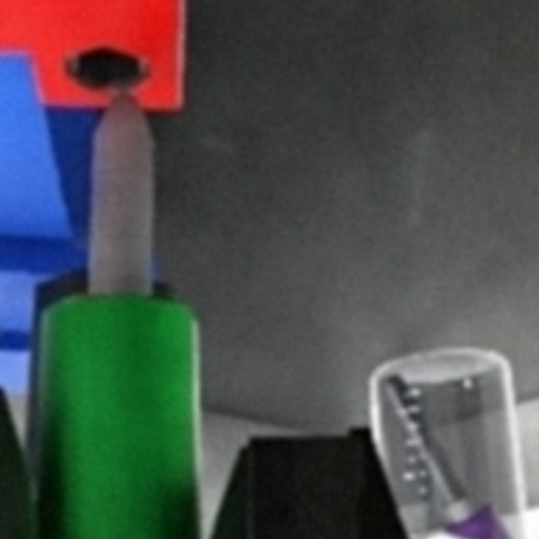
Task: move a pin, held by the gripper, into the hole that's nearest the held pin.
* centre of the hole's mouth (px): [106, 72]
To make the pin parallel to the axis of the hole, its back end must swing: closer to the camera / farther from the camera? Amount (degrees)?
1° closer
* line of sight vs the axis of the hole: 60°
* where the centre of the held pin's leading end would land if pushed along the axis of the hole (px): [125, 72]
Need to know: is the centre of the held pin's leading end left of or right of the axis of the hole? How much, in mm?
2.1 mm right
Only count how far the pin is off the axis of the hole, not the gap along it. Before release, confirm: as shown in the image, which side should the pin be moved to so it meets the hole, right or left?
Left
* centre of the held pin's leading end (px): [124, 97]
